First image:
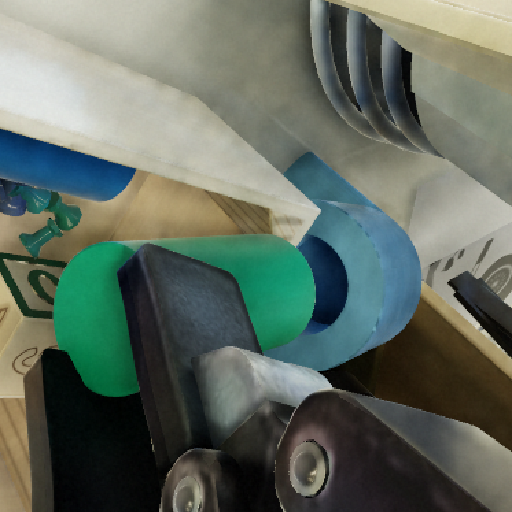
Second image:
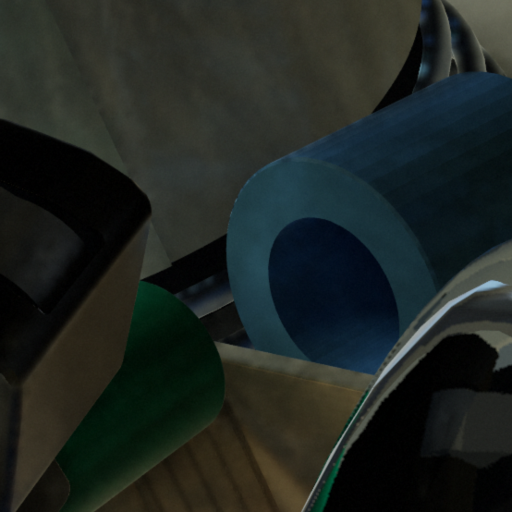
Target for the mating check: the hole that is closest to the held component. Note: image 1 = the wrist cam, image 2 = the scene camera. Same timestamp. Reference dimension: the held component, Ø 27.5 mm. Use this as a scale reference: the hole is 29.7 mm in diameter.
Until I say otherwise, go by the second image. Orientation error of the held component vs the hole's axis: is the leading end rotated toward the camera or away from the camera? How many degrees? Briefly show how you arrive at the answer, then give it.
Leading end at (160, 355)
10 mm back along its center line: (120, 383)
If it were straight, that would be at (115, 379)
The difference has a component of 1.7 px toward the camera
At about 3.72 px/mm, that's 1.7 / 3.72 = 0.5 mm
Its rear end leans asin(0.5 / 10) = 3° that way, so its leading end points away from the camera
Answer: 3 deg away
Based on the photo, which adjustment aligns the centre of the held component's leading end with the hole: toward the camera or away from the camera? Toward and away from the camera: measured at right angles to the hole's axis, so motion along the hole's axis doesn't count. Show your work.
The second image: leading end at (160, 355), hole at (332, 299)
The first image: leading end at (265, 290), hole at (298, 284)
Let g be the gap along the axis, d the offset away from the second image's camera, and s the offset downward in the second image
s ≈ -5.5 mm
In the second image it looks 28.6 mm out along the axis: 0.76 g + 0.65 d + 0.01 s = 28.6
In the first image it looks 0.2 mm across the axis (down is positive): -0.95 d - 0.32 s = 0.2
Solving: g = 36.3 mm, d = 1.6 mm
Answer: toward
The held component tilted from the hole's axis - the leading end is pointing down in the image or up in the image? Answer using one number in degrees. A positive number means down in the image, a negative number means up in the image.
-6
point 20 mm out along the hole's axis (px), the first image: (271, 288)
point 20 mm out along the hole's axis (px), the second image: (251, 344)
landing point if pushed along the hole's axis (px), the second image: (311, 274)
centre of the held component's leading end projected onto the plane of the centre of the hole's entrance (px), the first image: (317, 281)
